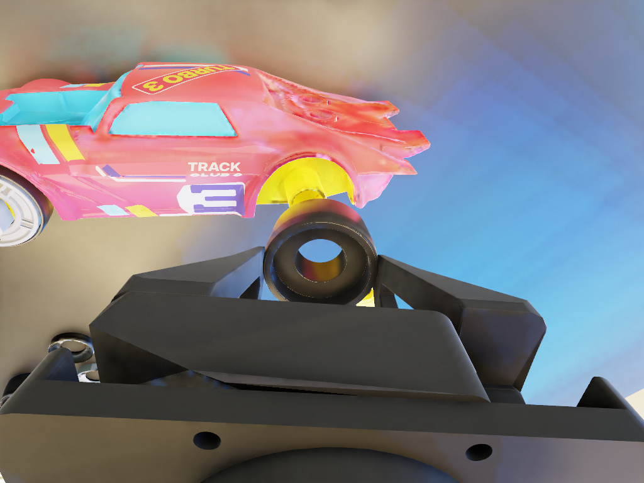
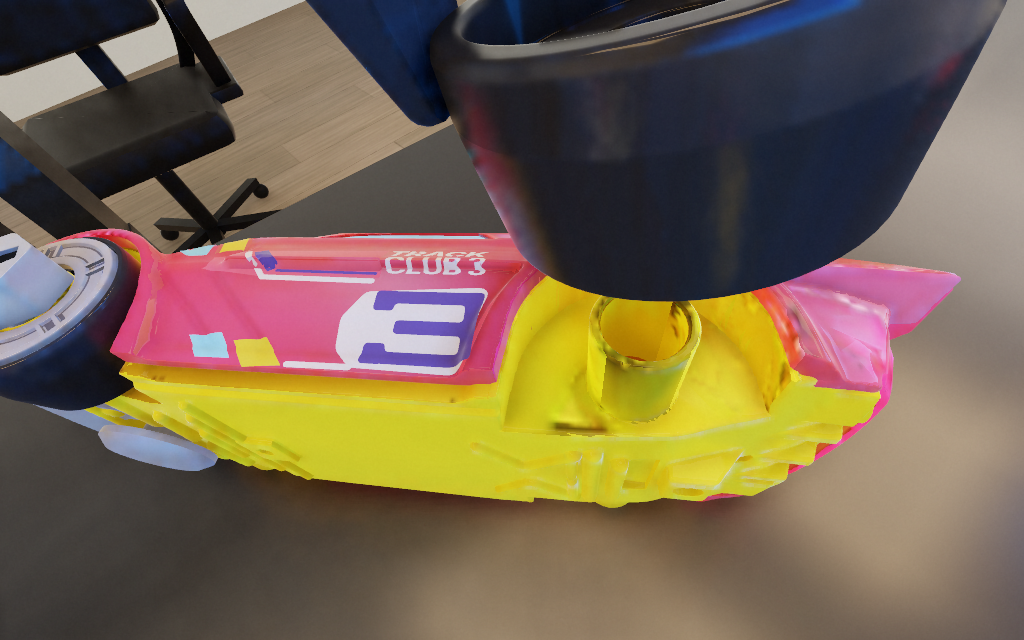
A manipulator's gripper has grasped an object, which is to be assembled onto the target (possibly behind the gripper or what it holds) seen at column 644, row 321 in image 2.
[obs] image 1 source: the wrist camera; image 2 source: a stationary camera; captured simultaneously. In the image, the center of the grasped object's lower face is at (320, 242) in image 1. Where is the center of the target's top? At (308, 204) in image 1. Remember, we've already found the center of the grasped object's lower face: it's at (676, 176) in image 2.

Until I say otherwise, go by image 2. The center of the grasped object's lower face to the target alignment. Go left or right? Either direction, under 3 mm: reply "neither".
neither

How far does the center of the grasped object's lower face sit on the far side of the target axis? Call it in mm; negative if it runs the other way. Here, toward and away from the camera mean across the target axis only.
0

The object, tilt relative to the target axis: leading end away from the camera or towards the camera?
towards

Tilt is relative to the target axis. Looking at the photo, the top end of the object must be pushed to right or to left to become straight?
right

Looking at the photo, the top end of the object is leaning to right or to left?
left
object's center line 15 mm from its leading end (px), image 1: (320, 260)
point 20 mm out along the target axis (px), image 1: (315, 227)
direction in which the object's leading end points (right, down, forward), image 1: [-0.01, -0.51, 0.86]
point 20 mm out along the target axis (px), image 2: (660, 244)
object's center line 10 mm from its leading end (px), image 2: (673, 95)
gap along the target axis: 32 mm
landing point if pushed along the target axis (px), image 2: (644, 321)
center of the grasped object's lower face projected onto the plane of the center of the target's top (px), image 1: (308, 204)
